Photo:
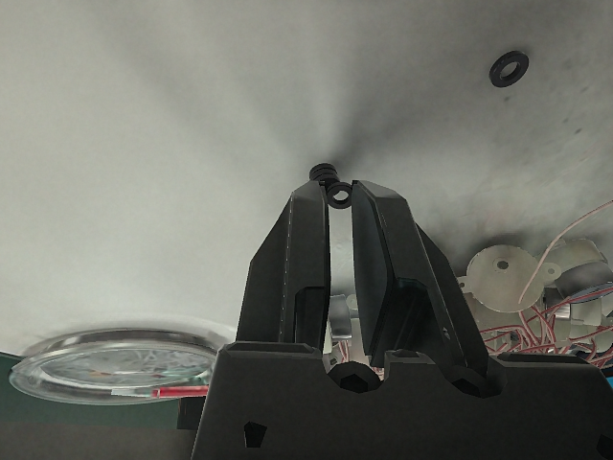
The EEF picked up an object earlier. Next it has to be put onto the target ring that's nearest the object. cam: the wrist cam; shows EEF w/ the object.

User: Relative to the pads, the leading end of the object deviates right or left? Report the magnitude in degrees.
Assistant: Can't tell exactly from this view: somewhere between 29° left and 6° right. A closer look or another angle would help.
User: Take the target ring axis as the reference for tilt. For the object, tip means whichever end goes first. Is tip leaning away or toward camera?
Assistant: away
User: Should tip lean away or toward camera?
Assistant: toward
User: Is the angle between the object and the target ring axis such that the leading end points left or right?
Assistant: right
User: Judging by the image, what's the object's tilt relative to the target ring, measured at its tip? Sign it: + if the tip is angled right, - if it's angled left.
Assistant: 5°
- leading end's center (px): (340, 193)
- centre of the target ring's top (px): (327, 188)
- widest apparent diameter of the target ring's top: 29 px
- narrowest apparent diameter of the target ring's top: 19 px
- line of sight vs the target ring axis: 48°
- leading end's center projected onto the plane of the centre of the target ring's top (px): (338, 186)
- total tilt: 16°
